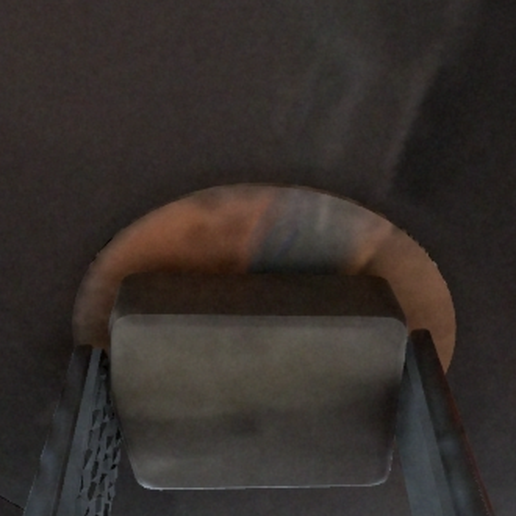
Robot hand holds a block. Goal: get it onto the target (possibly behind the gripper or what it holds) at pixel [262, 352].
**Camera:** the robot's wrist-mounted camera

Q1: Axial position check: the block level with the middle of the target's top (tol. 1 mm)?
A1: No
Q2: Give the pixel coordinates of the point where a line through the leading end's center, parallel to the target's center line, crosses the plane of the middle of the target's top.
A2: [255, 353]
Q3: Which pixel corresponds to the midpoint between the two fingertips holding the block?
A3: [253, 368]
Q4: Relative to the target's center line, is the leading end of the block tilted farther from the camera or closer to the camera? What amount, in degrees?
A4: Closer, 1°
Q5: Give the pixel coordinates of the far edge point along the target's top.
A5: [259, 466]
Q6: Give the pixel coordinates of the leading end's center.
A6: [255, 367]
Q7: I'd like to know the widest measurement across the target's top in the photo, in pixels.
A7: 384 px
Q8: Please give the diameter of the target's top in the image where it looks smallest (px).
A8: 279 px
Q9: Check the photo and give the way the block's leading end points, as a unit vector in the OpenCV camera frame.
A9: [-0.01, -0.55, 0.83]
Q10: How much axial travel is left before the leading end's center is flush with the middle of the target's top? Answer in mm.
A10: 5 mm
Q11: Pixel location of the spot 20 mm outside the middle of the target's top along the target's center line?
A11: [261, 422]
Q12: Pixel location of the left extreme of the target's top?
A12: [72, 347]
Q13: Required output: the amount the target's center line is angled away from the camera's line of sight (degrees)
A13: 46°
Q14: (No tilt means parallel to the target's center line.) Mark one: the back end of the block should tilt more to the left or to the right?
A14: left
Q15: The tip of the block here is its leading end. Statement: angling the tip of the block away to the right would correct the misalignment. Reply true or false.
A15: true
